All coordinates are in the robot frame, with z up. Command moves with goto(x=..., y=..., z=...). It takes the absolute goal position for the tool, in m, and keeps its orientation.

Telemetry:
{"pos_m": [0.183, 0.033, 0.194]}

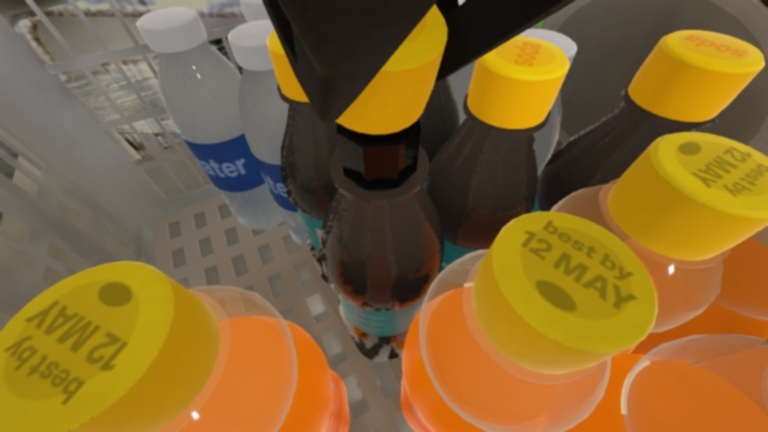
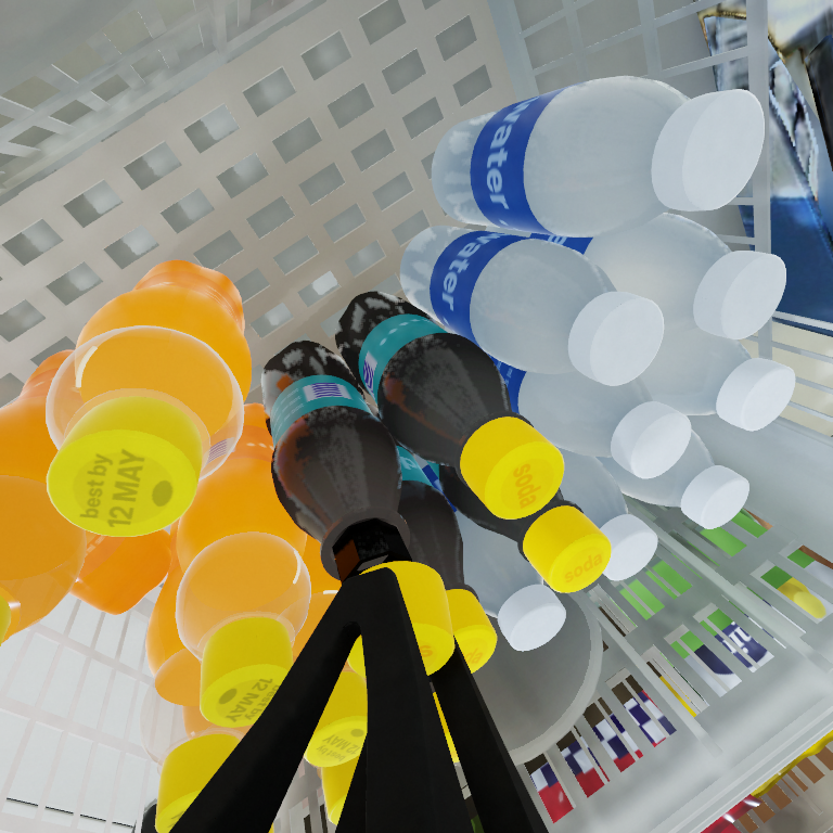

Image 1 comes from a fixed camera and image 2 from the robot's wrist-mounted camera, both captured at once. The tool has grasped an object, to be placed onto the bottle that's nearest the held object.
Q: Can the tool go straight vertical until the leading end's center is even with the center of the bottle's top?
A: goto(x=0.183, y=0.033, z=0.188)
